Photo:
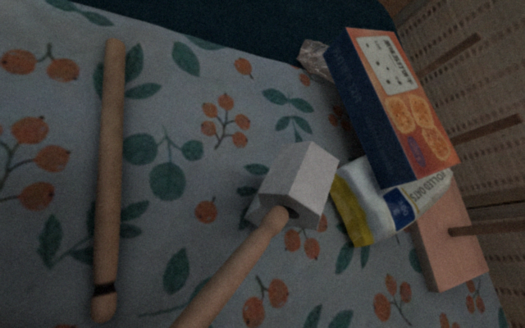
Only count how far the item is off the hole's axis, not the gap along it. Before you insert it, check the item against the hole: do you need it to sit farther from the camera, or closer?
Farther
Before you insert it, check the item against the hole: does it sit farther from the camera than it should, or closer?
Closer
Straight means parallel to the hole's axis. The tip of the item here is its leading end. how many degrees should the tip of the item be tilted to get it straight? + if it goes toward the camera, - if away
-2°
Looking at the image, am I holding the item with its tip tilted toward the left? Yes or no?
No
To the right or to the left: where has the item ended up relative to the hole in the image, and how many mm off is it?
To the left, 3.2 mm
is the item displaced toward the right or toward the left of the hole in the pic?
toward the left
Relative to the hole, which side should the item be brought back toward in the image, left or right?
Right
